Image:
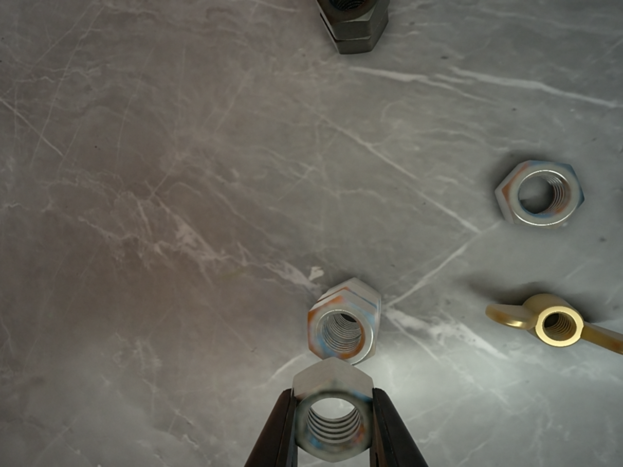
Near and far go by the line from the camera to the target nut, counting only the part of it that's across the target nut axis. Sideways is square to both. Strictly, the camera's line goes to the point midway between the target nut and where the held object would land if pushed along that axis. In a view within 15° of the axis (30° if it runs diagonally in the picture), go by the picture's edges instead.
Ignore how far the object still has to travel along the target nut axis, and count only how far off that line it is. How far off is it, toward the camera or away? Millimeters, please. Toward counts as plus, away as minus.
-11.4 mm
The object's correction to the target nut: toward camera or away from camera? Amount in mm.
Toward camera, 11.4 mm.
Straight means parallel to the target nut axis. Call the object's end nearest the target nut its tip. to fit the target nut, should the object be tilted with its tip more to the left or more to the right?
right
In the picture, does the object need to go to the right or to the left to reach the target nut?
It needs to go to the left.
